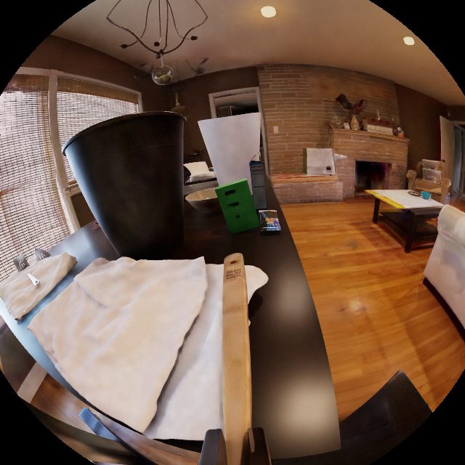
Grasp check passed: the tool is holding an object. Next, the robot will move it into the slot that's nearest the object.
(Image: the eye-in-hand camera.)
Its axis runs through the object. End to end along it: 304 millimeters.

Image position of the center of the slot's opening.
(233, 204)
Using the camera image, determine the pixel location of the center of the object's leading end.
(233, 256)
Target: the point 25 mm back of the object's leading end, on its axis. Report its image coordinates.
(234, 267)
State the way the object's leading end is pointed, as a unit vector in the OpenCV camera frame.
[-0.01, -0.36, 0.93]
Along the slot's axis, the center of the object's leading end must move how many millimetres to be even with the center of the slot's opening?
Unclear at this size: roughly 170 to 212 mm. A closer look would settle it.
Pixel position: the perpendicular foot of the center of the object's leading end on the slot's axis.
(236, 253)
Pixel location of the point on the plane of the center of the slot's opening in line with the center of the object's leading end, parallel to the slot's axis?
(232, 206)
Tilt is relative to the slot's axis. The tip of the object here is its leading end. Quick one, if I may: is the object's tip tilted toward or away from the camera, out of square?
Away
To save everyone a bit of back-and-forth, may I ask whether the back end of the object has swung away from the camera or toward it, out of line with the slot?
Toward
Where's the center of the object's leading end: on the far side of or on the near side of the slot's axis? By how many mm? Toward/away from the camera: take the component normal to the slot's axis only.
Hard to tell from this view: probably between 1.0 mm to the far side and 11.0 mm to the far side. A closer look or another angle would help.
